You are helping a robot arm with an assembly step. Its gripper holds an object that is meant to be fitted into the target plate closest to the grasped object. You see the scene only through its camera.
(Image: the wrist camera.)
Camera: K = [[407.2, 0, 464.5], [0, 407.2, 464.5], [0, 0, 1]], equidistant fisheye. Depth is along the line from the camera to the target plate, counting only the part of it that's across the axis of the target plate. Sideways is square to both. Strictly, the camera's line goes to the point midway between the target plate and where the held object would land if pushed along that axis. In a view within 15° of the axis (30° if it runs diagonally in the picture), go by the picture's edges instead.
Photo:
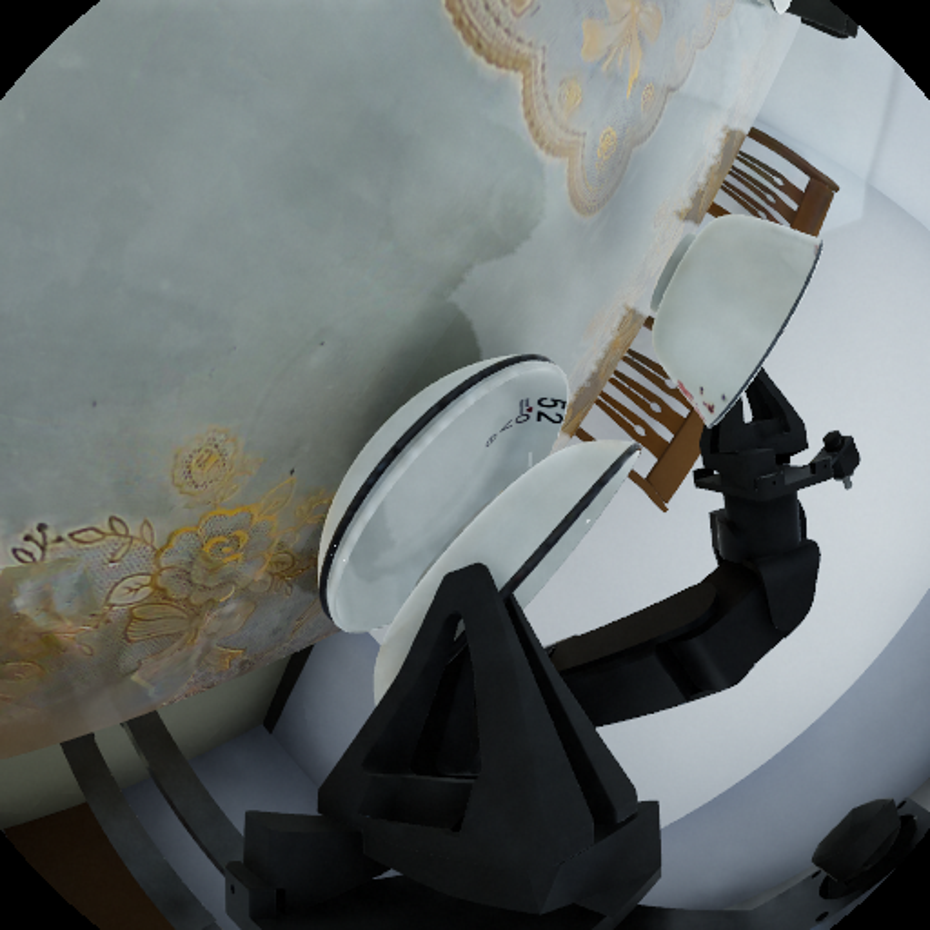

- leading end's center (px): [471, 552]
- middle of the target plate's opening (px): [468, 512]
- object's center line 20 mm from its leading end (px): [501, 578]
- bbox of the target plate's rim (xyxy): [338, 369, 566, 628]
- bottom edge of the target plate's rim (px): [364, 628]
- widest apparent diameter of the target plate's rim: 328 px
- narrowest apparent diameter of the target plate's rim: 107 px
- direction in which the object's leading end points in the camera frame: [-0.72, -0.59, 0.36]
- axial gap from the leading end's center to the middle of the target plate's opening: 18.5 mm
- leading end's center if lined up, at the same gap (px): [493, 533]
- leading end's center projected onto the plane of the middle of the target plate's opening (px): [445, 529]
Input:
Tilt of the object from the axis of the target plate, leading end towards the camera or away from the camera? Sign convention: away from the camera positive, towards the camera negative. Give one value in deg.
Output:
-0.4
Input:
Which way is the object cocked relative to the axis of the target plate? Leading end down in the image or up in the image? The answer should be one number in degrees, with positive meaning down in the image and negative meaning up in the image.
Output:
-0.3
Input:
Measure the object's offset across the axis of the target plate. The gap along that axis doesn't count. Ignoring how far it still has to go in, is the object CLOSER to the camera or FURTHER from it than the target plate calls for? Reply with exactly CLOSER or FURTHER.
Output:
CLOSER
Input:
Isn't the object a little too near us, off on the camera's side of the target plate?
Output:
Yes
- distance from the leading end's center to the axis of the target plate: 18.1 mm
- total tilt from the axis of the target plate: 0.5 deg
